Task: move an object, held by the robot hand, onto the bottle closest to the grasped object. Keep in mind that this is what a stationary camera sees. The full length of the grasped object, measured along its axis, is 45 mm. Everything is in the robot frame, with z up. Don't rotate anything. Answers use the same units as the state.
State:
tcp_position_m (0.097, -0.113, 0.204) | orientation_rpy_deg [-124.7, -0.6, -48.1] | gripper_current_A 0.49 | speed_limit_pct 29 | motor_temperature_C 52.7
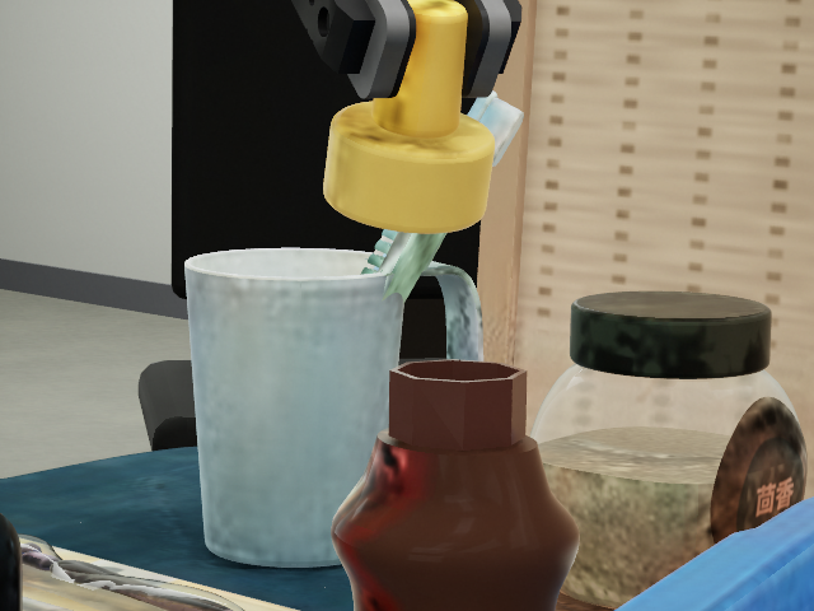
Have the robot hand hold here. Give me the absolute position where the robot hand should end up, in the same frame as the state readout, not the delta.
(0.097, -0.113, 0.204)
